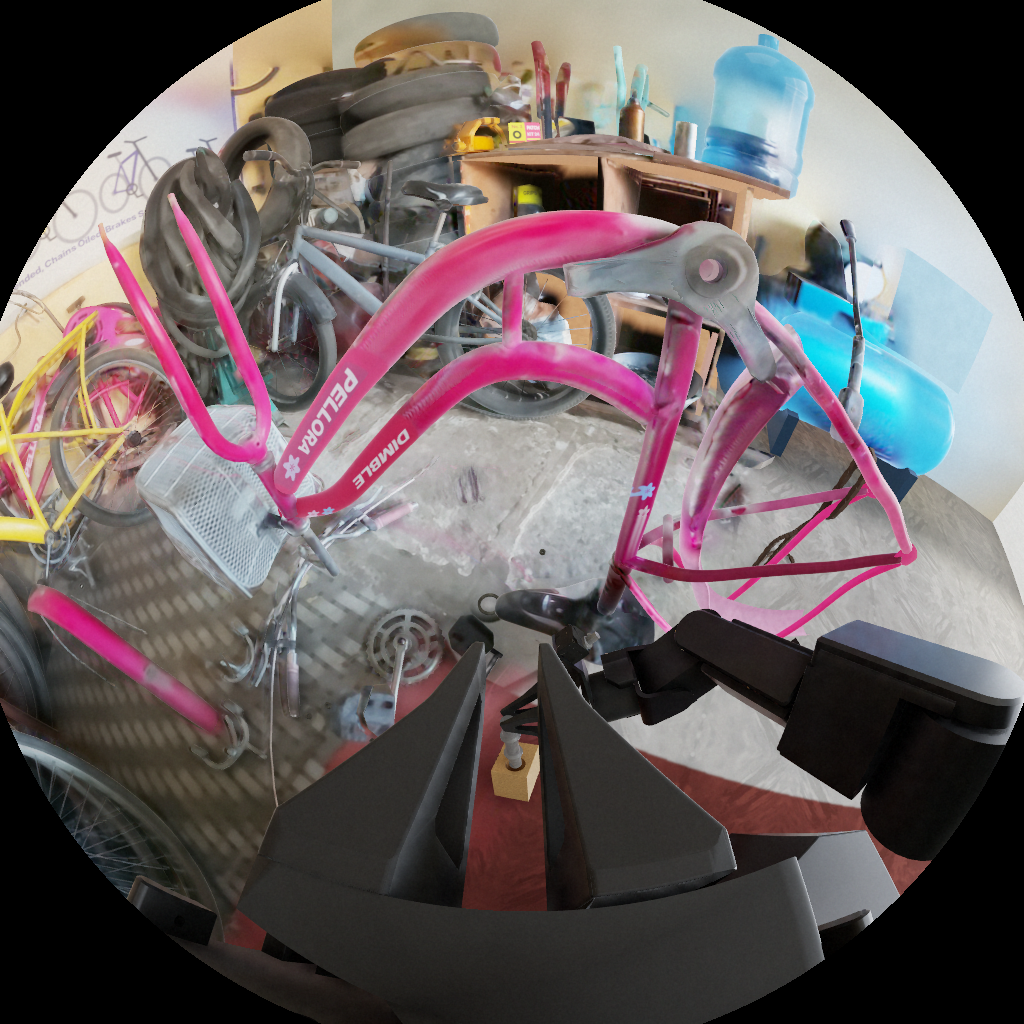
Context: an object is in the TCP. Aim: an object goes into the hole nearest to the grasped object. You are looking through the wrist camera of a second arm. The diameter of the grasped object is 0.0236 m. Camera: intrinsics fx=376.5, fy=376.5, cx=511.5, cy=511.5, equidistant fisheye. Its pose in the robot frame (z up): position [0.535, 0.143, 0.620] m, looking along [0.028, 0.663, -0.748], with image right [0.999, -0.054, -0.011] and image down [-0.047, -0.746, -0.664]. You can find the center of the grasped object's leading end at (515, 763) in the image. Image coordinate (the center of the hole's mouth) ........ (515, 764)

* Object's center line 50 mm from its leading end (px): (512, 745)
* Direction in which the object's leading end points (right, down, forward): [0.09, 0.91, 0.40]
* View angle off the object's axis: 28.7°
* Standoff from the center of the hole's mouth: 5.7 mm
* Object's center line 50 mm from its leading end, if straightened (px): (513, 738)
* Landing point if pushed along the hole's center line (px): (515, 766)
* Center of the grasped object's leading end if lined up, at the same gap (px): (515, 761)

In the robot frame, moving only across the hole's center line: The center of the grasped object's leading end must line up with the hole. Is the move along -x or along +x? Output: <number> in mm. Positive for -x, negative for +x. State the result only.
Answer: 0.5

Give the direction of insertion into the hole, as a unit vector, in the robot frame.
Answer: [0.02, -0.62, -0.79]

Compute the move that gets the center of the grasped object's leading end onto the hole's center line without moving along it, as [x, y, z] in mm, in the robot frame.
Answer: [-0.5, 3.2, -2.5]

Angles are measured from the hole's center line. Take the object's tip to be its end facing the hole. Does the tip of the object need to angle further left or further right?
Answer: Further left

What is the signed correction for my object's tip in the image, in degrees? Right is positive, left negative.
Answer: -2.5°

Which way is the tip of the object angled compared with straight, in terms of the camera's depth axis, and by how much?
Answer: Away from the camera, 12.9°

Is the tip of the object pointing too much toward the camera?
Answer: No

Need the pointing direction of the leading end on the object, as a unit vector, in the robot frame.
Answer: [0.06, -0.42, -0.90]
